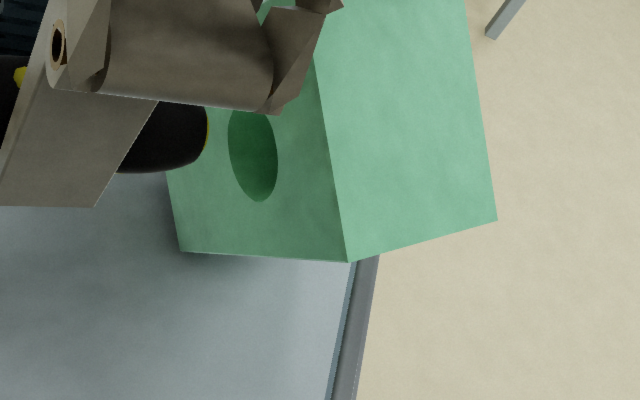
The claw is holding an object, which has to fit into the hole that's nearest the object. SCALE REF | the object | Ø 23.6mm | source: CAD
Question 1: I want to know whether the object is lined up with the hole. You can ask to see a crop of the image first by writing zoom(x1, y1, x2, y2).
zoom(50, 0, 330, 280)
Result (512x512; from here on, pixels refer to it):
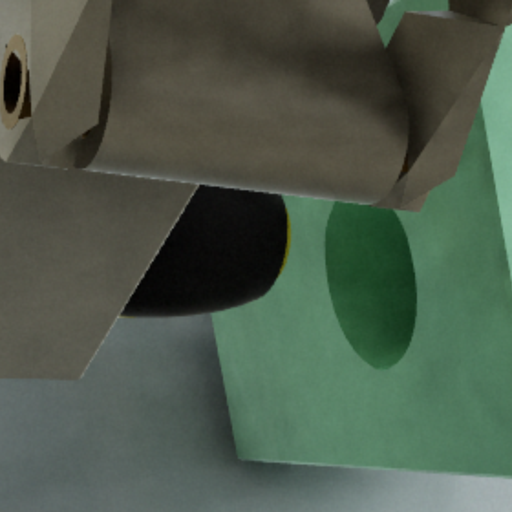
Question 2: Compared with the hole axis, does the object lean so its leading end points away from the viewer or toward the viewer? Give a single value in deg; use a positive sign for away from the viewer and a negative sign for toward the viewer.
+6
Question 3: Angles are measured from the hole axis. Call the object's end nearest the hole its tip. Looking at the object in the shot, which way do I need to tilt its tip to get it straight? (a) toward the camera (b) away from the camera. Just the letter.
a
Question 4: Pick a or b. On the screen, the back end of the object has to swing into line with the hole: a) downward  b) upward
a
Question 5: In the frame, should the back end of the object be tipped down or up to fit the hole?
down
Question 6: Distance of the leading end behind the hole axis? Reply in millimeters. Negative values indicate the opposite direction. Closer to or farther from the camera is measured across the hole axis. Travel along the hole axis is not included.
-4.2
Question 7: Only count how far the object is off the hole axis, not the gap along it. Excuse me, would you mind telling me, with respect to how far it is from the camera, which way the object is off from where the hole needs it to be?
Too near the camera
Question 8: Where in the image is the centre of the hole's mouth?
(368, 277)
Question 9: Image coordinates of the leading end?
(279, 242)
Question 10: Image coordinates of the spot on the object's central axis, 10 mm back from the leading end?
(210, 233)
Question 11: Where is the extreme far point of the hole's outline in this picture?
(326, 281)
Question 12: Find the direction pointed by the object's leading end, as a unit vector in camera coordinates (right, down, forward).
[0.77, 0.06, 0.64]
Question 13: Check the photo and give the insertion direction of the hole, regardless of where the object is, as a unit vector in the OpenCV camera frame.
[0.82, -0.18, 0.54]
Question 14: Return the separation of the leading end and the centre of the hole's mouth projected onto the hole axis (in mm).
14.7
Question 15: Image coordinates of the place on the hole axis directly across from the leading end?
(274, 292)
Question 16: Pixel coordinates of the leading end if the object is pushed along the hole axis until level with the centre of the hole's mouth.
(375, 229)
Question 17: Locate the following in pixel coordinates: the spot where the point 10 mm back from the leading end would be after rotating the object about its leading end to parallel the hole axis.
(208, 252)
